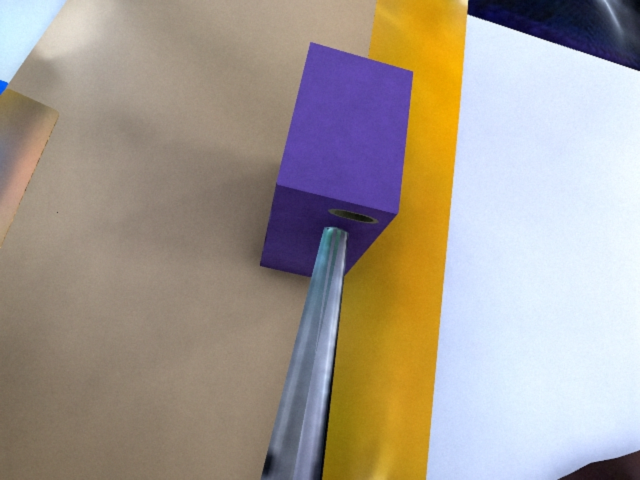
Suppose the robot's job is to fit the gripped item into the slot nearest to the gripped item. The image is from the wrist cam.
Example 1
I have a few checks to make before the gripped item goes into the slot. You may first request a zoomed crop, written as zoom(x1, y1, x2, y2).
zoom(220, 150, 430, 360)
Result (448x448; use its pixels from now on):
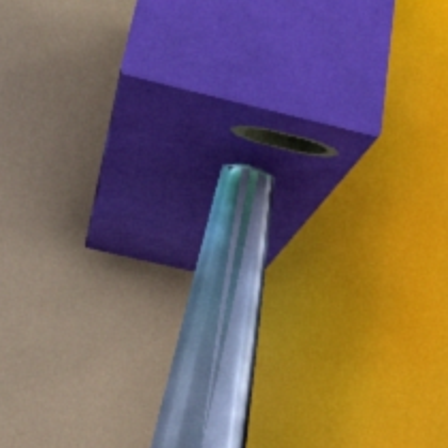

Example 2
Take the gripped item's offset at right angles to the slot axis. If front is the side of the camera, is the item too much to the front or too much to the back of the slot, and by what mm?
Too much to the back, 6.2 mm.

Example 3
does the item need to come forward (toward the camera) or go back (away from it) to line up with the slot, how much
forward, 6.2 mm

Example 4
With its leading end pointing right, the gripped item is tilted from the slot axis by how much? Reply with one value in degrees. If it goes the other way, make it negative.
1

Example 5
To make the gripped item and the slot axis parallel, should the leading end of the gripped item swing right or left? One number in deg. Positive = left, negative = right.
1

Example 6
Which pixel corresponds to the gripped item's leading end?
[249, 167]

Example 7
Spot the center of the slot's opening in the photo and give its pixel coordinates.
[284, 141]

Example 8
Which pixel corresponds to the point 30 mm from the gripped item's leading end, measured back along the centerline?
[212, 372]

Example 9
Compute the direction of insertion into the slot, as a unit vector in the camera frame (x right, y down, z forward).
[0.17, -0.90, 0.39]

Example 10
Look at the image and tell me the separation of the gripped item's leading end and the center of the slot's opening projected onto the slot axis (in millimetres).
1.8 mm

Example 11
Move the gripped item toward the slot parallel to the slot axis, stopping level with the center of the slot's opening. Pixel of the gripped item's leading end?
[251, 156]

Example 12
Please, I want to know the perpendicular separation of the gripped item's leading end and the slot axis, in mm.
7.5 mm

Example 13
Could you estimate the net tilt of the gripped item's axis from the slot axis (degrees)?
1°
